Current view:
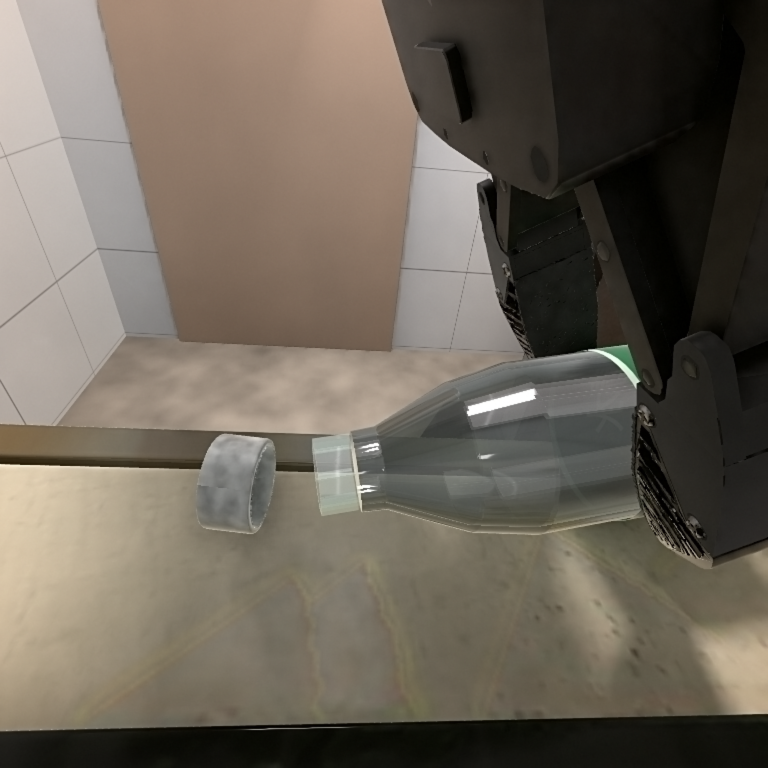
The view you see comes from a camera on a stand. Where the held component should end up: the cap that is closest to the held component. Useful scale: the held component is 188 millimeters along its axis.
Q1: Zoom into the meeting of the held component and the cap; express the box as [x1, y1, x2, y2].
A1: [130, 170, 590, 630]
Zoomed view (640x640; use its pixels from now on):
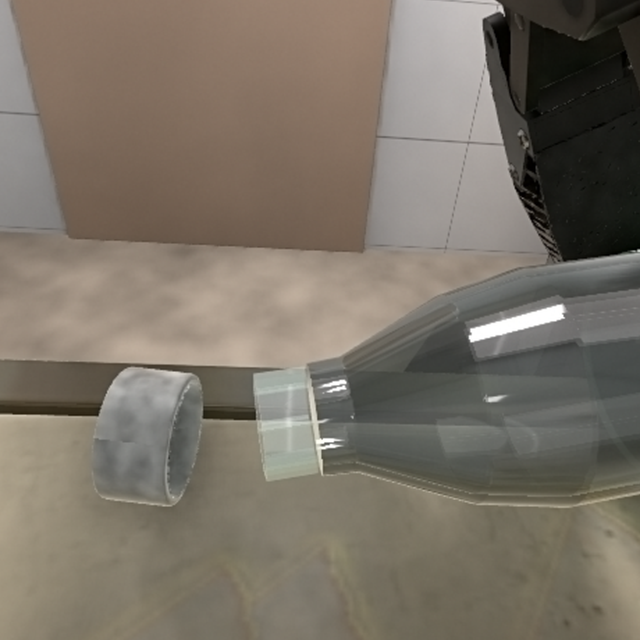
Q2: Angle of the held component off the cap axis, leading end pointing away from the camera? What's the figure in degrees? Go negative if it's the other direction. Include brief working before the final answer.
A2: If it were straight, the held component would be seen about 83° from end-on
It's seen about 88° from end-on
Its tail end leans 88 - 83 = 5° away from the camera, so its leading end points towards the camera
=> -5
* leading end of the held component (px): [260, 427]
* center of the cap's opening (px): [185, 438]
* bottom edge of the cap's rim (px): [175, 497]
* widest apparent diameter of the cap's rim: 115 px
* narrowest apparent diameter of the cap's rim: 27 px
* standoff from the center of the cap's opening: 16.4 mm
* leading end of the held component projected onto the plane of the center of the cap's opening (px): [187, 418]
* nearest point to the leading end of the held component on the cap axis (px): [258, 447]
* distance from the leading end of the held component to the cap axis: 4.7 mm
